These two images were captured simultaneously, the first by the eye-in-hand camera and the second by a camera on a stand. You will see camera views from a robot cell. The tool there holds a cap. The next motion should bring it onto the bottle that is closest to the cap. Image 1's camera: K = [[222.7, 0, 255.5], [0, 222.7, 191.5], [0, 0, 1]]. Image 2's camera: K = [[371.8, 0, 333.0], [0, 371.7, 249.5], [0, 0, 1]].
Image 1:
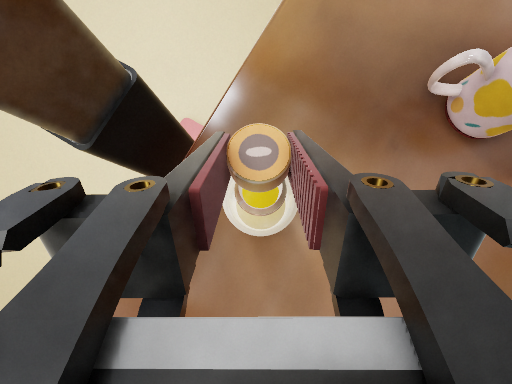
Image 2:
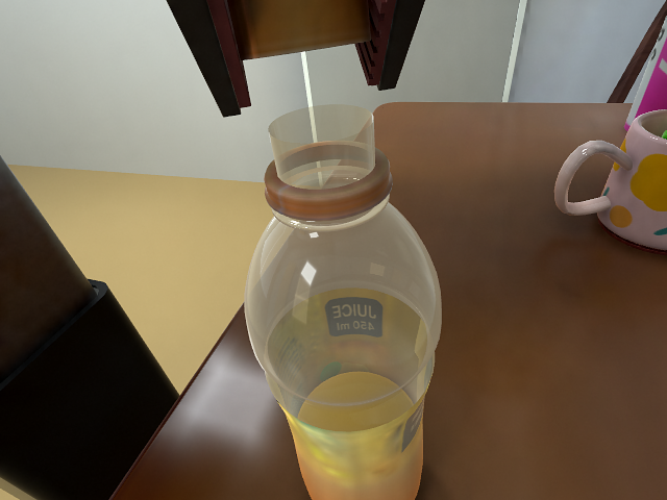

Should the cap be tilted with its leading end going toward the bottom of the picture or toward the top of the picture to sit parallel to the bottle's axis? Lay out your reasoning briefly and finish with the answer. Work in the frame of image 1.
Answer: Leading end at (259, 163)
10 mm back along its center line: (258, 155)
If it were straight, that would be at (258, 158)
The difference has a component of 3.1 px toward the top of the picture
At about 1.99 px/mm, that's 3.1 / 1.99 = 1.6 mm
Its tail end leans asin(1.6 / 10) = 9° that way, so its leading end points toward the bottom of the picture
Answer: up
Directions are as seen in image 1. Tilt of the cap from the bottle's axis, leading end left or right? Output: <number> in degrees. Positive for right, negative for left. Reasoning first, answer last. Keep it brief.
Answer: Leading end at (259, 163)
10 mm back along its center line: (258, 155)
If it were straight, that would be at (258, 158)
The difference has a component of 0.1 px left
At about 2.05 px/mm, that's 0.1 / 2.05 = 0.0 mm
Its tail end leans asin(0.0 / 10) = 0° that way
Answer: 0
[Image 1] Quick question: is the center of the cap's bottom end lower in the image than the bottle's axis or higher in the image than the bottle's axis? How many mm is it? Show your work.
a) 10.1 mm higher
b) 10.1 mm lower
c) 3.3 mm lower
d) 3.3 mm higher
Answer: Leading end at (259, 163), bottle at (260, 188)
Gap along the axis ≈ 25.6 mm
Pushed straight on, it lands at (259, 173)
Its miss has a component of 15.4 px toward the top of the picture
Scale that way ≈ 1.53 px/mm
Offset = 15.4 / 1.53 = 10.1 mm
Answer: a
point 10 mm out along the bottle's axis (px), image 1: (260, 186)
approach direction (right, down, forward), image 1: [0.02, 0.12, 0.99]
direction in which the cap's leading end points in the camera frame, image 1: [0.03, 0.28, 0.96]
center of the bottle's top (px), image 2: (326, 164)
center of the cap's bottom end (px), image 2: (304, 50)
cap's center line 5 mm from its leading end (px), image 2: (300, 26)
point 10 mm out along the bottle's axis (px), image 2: (321, 127)
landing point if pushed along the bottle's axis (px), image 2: (317, 150)
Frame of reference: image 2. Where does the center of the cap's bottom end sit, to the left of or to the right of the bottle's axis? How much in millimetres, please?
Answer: left, 1.9 mm
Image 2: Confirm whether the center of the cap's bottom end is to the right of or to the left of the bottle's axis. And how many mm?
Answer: left, 1.9 mm
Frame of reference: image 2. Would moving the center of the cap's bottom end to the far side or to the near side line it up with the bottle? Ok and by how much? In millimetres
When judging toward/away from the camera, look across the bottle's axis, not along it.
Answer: near side, 9.9 mm
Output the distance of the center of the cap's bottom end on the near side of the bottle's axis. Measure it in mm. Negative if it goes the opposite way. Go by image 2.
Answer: -9.9
